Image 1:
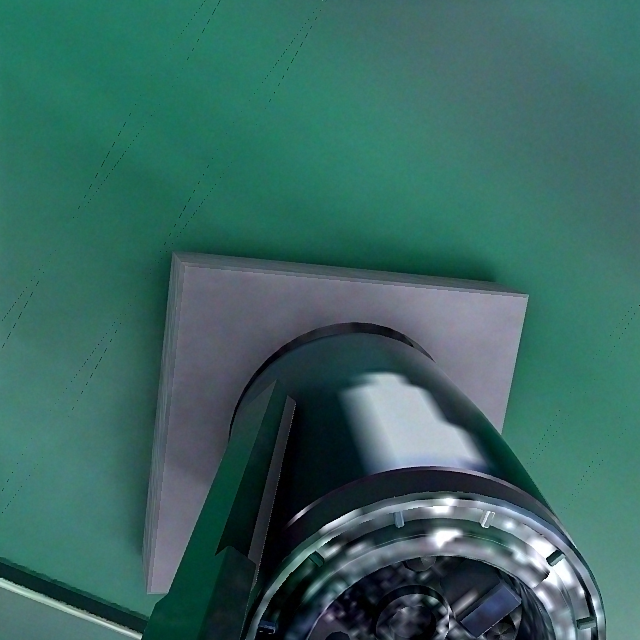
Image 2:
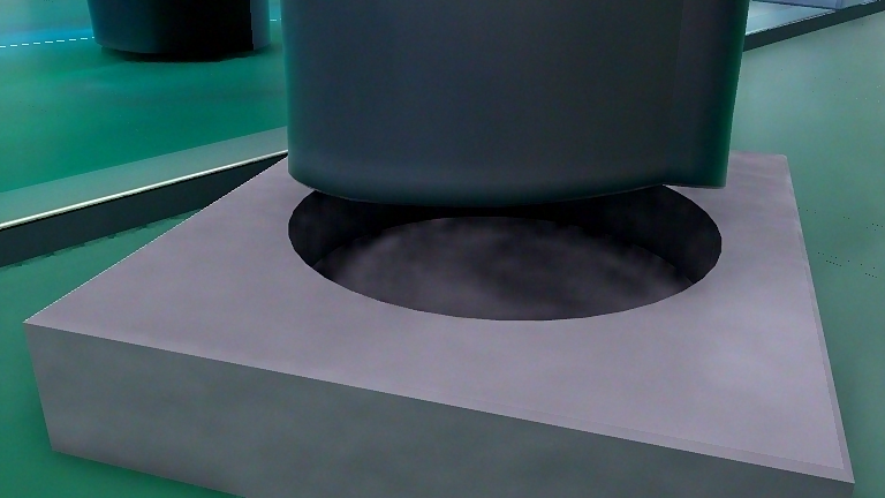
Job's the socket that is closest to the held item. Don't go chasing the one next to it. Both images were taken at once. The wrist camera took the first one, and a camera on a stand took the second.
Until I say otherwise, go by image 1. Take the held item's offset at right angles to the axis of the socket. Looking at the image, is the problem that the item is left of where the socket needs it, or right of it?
It's left of it.
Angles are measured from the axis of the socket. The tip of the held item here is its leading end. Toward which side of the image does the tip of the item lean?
Right
